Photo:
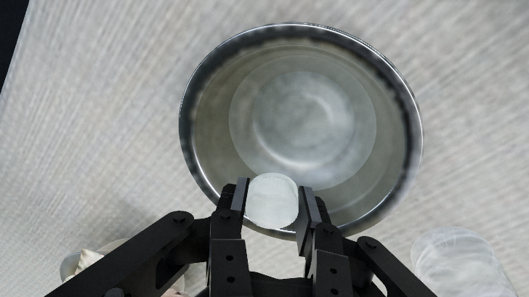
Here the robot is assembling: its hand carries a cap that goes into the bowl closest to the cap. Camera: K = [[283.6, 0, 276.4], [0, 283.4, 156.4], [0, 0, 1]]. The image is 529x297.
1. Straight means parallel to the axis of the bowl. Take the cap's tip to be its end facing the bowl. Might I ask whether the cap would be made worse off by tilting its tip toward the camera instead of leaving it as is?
Yes
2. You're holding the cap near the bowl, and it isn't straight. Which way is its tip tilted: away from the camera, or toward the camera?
toward
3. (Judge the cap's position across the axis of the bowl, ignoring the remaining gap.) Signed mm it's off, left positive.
3.7 mm
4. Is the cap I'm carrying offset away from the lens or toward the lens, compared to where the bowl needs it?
It's offset away from the lens.
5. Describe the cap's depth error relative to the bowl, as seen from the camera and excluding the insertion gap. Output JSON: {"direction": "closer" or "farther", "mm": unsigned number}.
{"direction": "farther", "mm": 26.3}
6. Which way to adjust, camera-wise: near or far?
Near.
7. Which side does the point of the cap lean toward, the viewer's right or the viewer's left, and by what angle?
The viewer's left, 10°
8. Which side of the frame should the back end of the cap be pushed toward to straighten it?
Left
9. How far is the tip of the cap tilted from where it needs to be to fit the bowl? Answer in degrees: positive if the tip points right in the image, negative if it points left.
-10°
